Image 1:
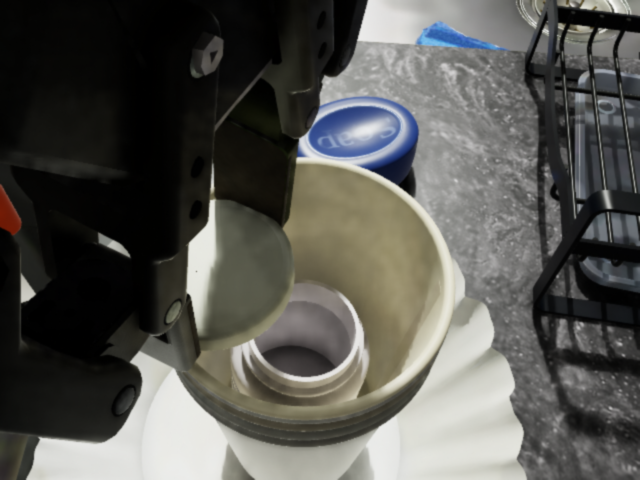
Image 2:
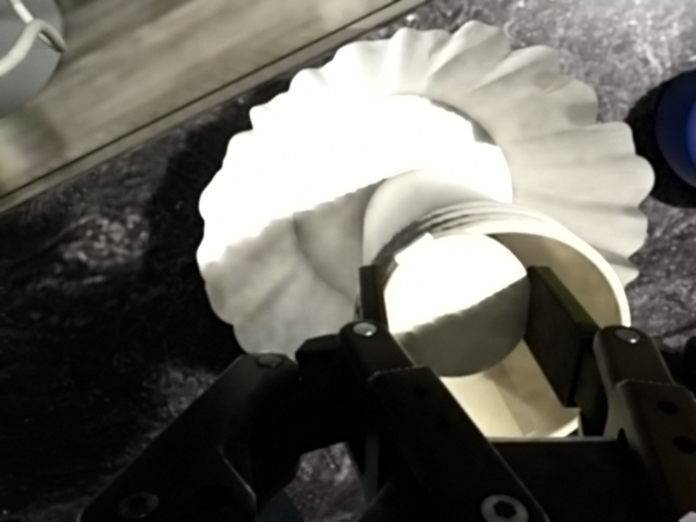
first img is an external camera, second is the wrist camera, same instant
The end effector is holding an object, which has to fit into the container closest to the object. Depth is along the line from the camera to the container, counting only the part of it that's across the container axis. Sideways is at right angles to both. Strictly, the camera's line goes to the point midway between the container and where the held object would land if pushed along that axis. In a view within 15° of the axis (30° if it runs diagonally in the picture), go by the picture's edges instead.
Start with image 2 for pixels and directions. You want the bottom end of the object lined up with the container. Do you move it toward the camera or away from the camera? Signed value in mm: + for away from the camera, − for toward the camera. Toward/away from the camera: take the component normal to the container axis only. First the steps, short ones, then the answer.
Image 2: leading end at (451, 300), container at (496, 352)
Image 1: leading end at (215, 278), container at (306, 270)
Let g be the gap along the axis, d the offset away from image 2's camera, and s the offset to the right in image 2
s ≈ -4.3 mm
In image 2 it looks -18.9 mm out along the axis: 0.56 g + 0.83 d + 0.02 s = -18.9
In image 1 it looks -24.7 mm across the axis (right is positive): 1.0 d - 0.05 s = -24.7
Solving: g = 3.3 mm, d = -24.9 mm
=> +24.9
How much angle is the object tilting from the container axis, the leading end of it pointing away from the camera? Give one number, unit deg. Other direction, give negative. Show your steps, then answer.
If it were straight, the object would be seen about 28° from end-on
It's seen about 25° from end-on
Its tail end leans 28 - 25 = 3° toward the camera, so its leading end points away from the camera
=> +3
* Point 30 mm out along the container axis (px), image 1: (309, 207)
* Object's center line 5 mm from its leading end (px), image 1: (212, 268)
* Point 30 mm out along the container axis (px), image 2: (528, 409)
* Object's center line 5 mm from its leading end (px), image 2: (454, 307)
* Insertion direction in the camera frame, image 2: [-0.05, -0.36, 0.93]
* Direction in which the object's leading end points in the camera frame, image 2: [-0.02, -0.32, 0.95]
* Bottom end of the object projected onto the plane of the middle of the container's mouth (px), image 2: (449, 296)
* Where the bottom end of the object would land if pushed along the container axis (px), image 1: (216, 284)
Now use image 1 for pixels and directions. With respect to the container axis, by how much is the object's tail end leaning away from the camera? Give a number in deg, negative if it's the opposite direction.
0
